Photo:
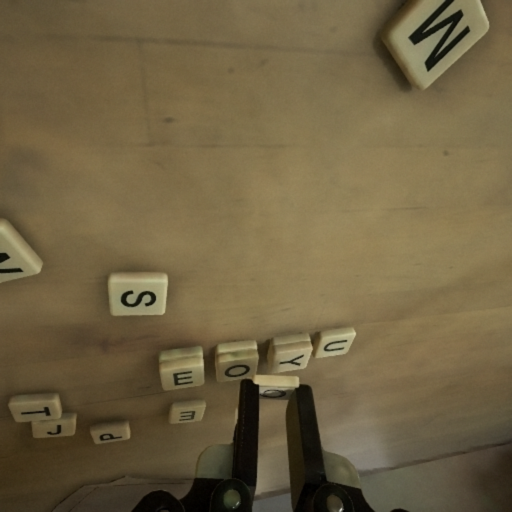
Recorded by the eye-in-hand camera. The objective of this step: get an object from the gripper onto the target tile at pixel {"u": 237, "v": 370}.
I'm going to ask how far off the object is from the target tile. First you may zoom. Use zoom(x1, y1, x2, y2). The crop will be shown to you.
zoom(180, 300, 370, 490)
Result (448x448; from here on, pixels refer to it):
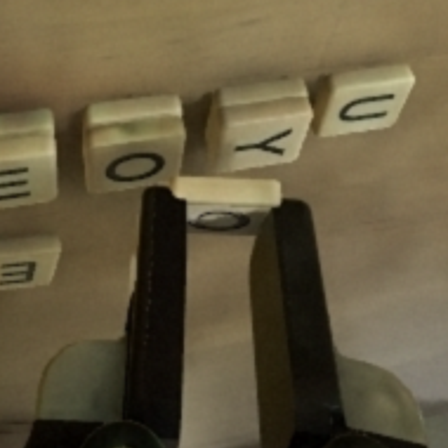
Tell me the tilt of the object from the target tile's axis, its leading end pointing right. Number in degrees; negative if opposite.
13
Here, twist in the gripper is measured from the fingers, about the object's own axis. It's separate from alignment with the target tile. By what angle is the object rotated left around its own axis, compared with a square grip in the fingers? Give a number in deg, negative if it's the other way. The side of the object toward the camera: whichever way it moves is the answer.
3
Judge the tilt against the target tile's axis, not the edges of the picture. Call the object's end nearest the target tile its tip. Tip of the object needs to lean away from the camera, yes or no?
Yes
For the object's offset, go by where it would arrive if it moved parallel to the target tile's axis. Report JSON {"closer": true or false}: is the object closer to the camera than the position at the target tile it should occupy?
{"closer": true}
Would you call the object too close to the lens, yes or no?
Yes
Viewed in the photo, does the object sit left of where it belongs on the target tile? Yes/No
No
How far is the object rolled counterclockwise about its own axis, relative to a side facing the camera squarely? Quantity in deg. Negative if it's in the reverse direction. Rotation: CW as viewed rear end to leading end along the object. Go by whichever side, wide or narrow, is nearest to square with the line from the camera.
-6
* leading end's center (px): x=219, y=195
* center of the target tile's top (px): x=136, y=166
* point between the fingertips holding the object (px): x=217, y=224
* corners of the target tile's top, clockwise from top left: x=87, y=148, x=188, y=134, x=179, y=182, x=87, y=197
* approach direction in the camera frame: [-0.20, -0.68, 0.70]
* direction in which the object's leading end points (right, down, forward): [0.02, -0.79, 0.61]
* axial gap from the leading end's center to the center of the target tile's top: 13 mm
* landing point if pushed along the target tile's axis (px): x=202, y=128
